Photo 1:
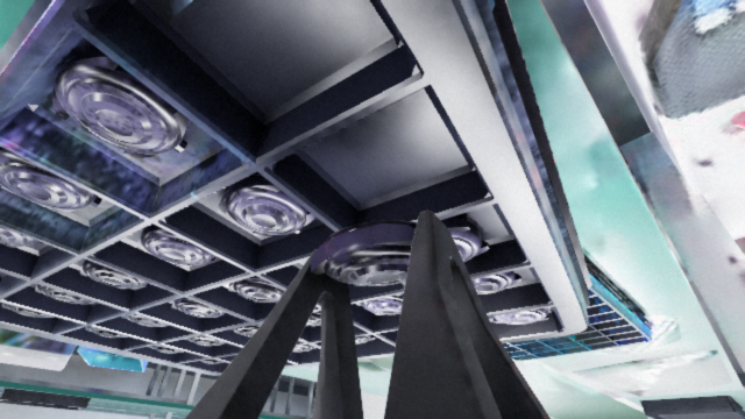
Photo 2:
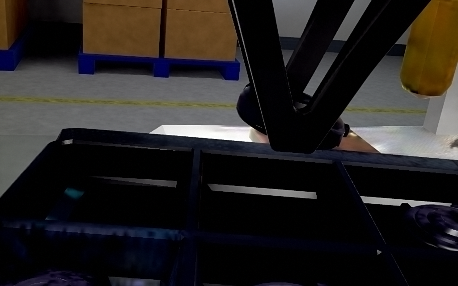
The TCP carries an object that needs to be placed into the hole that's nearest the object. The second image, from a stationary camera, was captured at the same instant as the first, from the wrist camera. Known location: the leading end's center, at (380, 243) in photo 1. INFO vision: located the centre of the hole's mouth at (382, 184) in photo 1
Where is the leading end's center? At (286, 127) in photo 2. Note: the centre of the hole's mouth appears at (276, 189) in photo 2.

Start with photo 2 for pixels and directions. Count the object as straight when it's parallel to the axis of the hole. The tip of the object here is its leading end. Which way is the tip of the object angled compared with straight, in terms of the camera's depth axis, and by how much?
Toward the camera, 3°

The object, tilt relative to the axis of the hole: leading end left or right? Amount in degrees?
11° left

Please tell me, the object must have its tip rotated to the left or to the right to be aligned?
To the right.

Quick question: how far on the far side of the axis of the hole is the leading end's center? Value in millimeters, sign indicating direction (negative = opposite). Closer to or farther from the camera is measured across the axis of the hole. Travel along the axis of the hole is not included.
-0.2

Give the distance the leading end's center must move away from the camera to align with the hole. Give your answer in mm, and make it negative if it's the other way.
0.2
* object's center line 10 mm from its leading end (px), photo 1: (383, 271)
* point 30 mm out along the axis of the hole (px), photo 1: (380, 252)
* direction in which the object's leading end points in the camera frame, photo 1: [-0.08, -0.89, 0.45]
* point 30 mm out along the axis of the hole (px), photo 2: (287, 117)
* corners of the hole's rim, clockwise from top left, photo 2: (201, 149), (333, 160), (377, 244), (195, 230)
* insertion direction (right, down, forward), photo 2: [-0.10, 0.92, 0.37]
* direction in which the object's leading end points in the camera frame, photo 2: [-0.30, 0.89, 0.34]
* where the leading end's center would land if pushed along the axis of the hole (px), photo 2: (276, 190)
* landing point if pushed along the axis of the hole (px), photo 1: (382, 184)

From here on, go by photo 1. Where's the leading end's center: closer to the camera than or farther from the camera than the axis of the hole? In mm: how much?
0.3 mm farther
